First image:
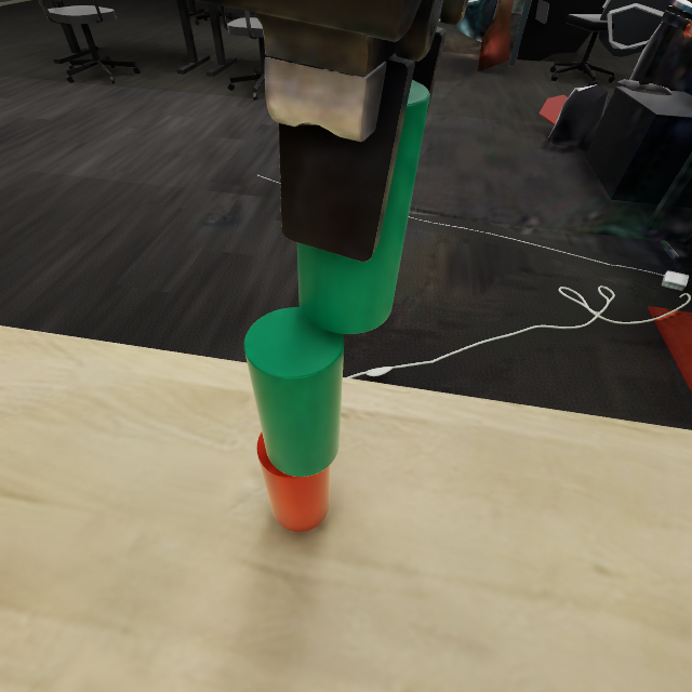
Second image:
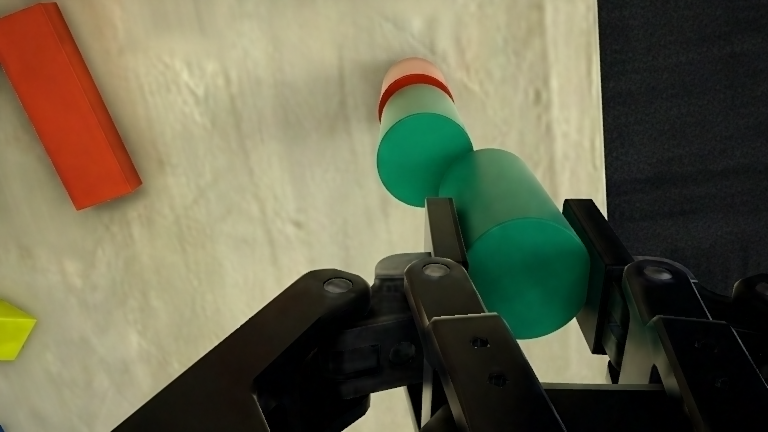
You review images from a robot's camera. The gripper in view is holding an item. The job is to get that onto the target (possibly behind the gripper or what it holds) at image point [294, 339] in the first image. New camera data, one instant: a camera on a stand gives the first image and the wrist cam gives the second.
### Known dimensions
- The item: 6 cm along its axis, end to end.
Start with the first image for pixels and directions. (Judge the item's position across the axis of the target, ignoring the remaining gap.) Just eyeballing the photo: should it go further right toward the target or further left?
It should go further left.
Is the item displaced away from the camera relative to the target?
Yes
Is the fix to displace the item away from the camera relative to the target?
No
